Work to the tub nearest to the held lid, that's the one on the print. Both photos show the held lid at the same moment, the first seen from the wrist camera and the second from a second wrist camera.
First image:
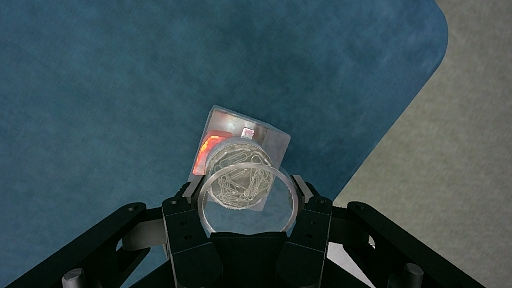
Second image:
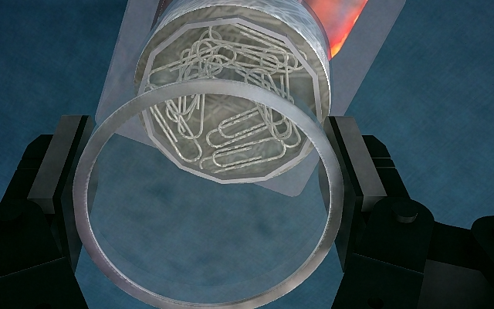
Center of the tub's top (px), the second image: x=229, y=107
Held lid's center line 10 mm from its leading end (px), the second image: x=210, y=205
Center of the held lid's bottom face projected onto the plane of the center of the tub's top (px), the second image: x=228, y=116
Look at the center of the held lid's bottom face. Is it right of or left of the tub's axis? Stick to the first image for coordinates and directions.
Right
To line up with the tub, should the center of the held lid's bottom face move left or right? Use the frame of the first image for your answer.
Left
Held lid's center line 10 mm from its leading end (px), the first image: x=248, y=206
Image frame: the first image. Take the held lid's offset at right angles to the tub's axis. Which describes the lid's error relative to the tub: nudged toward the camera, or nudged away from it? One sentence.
It's nudged toward the camera.
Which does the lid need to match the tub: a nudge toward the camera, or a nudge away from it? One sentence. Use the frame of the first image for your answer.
It needs a nudge away from the camera.
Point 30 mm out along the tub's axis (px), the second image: x=214, y=162
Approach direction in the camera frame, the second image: [0.10, -0.52, 0.85]
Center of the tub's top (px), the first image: x=241, y=179
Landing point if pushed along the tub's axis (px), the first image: x=241, y=176
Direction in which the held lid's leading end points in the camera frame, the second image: [-0.06, -0.43, 0.90]
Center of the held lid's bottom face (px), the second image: x=210, y=184
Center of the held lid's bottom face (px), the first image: x=248, y=197
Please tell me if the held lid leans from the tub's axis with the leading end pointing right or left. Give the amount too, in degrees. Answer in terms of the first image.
10° right
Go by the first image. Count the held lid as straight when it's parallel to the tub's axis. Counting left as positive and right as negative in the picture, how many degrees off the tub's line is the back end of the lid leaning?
10°
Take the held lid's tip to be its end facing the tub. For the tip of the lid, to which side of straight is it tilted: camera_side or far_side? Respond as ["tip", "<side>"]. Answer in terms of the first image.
["tip", "camera_side"]
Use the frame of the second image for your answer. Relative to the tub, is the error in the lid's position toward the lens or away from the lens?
Away from the lens
